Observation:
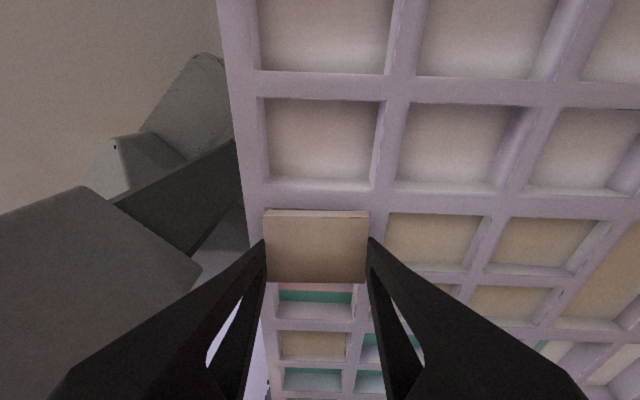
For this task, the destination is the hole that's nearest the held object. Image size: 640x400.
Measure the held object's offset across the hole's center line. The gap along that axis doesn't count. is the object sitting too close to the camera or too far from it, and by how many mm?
too close to the camera, 2.5 mm

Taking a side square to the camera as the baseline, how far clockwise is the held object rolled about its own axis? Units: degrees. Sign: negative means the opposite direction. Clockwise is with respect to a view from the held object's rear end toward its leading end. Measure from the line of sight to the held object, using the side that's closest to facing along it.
-3

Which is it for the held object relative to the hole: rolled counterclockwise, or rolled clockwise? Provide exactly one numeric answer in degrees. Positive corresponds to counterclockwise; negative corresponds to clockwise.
+2

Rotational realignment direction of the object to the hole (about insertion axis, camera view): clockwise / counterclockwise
clockwise

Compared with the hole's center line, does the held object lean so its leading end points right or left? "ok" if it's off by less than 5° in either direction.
ok

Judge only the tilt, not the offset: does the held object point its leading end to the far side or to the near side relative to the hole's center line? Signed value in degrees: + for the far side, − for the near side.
+11

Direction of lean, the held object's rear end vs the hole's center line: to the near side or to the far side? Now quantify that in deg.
11° to the near side

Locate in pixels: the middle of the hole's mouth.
[316, 240]

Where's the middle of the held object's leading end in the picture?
[316, 242]

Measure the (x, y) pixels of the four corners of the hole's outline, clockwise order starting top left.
[265, 207], [370, 211], [361, 269], [270, 265]

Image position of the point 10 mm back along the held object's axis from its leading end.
[315, 251]

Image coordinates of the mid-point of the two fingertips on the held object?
[316, 246]

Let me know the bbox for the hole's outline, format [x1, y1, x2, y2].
[265, 207, 370, 269]

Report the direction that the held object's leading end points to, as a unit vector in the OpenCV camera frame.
[0.01, -0.26, 0.97]

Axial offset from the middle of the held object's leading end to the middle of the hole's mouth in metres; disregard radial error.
0.0050 m

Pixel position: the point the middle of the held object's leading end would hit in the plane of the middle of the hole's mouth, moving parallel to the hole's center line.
[316, 237]

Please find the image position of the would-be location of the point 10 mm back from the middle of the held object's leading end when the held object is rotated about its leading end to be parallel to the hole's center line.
[315, 254]
